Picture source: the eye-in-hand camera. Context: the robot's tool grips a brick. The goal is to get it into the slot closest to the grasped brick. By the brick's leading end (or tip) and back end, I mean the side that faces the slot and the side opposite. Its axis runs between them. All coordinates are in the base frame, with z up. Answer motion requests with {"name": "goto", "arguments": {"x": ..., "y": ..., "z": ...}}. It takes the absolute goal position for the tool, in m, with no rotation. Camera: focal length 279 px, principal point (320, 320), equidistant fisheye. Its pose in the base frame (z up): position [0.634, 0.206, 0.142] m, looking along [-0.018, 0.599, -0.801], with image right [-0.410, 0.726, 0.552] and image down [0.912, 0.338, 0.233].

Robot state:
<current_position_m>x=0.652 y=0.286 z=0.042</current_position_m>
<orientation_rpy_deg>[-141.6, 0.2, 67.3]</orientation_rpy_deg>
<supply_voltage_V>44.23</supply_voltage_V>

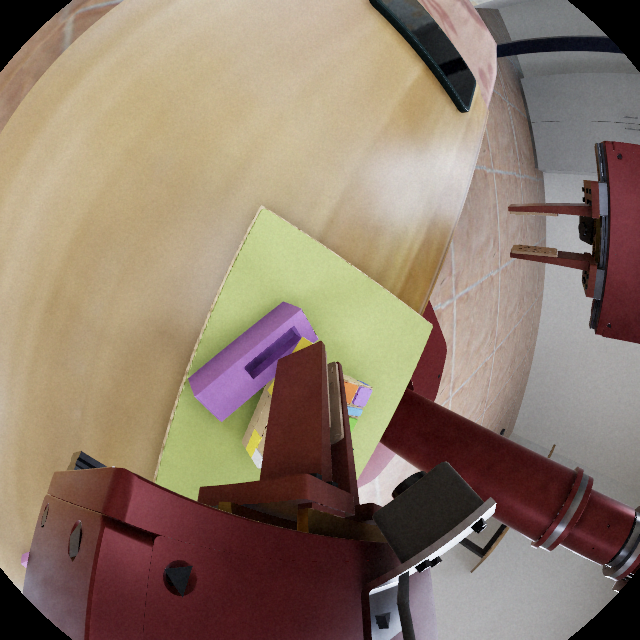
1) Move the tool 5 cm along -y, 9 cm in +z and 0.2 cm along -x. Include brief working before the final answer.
Now at x=0.652 y=0.286 z=0.042
Move by x=-0.002 y=-0.050 z=0.090
x: 0.652 - 0.002 = 0.650
y: 0.286 - 0.050 = 0.236
z: 0.042 + 0.090 = 0.132
Final answer: {"name": "goto", "arguments": {"x": 0.650, "y": 0.236, "z": 0.132}}
